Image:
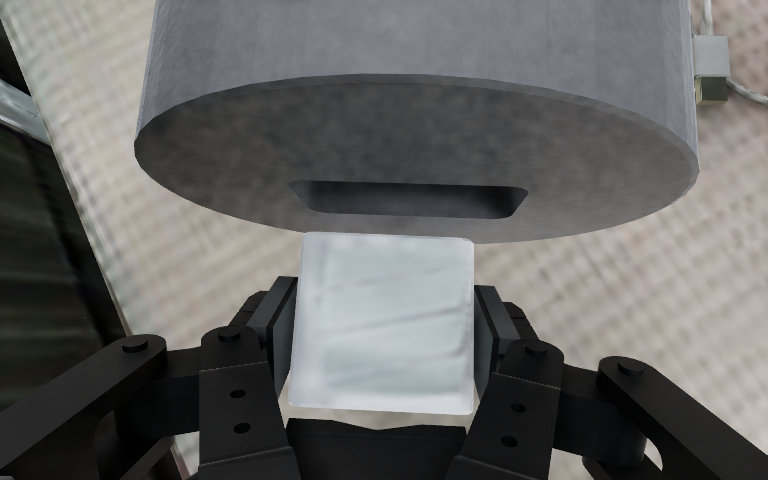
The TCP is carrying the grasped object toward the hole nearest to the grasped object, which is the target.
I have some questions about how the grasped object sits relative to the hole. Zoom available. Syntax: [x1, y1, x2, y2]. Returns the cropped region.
[180, 40, 620, 480]
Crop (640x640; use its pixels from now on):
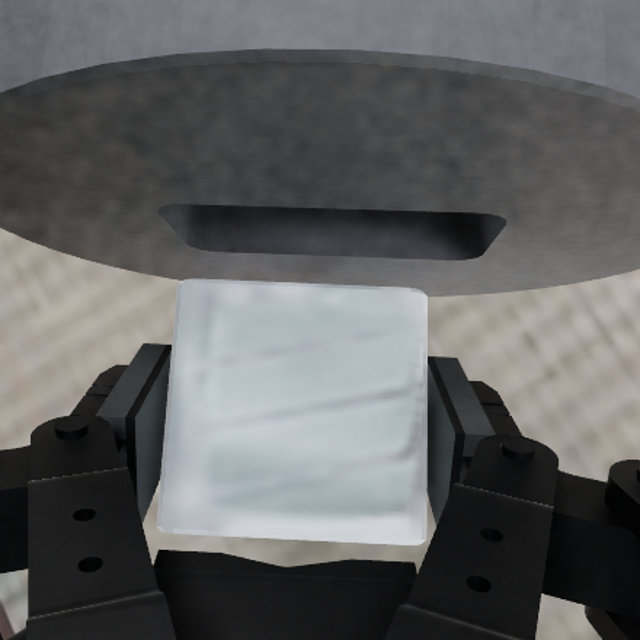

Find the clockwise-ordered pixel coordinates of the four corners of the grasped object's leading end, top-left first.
(173, 275), (431, 286), (411, 313), (193, 304)

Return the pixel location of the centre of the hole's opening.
(330, 235)

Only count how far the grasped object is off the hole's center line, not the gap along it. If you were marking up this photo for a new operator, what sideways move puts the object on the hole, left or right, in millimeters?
Right, 5.0 mm

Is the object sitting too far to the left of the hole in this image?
Yes

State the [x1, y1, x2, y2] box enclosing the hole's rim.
[149, 203, 514, 261]

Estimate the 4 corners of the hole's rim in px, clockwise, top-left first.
(149, 203), (514, 214), (477, 261), (193, 251)

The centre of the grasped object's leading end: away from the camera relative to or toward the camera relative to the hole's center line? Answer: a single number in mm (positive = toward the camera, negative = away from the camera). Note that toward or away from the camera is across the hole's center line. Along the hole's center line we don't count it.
-30.8

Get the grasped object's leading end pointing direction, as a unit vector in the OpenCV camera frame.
[0.05, -0.97, 0.23]

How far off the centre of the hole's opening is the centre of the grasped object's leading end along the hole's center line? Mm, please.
6.0 mm

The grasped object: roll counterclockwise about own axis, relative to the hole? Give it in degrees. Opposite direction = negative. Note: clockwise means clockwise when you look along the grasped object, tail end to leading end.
-4

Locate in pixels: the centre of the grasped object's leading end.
(302, 296)

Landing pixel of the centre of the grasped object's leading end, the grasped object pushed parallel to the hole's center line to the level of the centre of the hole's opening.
(303, 269)

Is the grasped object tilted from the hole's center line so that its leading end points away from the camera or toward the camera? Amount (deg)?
Away, 3°

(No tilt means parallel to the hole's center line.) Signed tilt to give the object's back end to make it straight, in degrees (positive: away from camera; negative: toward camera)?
+3°
